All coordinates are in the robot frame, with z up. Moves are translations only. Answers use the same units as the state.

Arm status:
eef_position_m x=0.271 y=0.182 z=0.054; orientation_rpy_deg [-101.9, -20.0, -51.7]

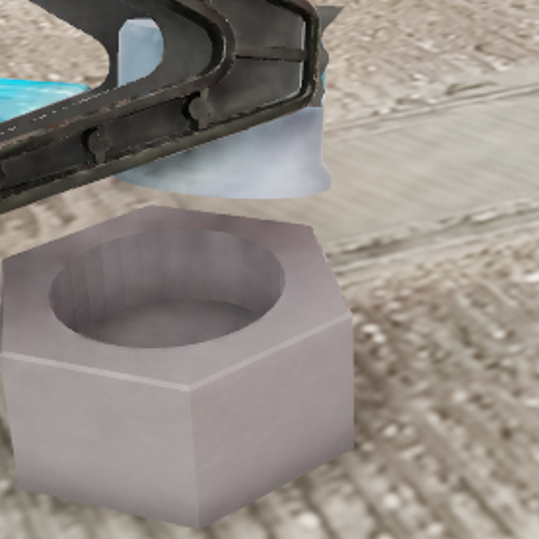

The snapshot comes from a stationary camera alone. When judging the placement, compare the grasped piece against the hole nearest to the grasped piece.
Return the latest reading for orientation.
[-101.9, -20.0, -51.7]

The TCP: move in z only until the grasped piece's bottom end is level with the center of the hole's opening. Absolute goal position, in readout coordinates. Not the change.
x=0.271 y=0.182 z=0.040
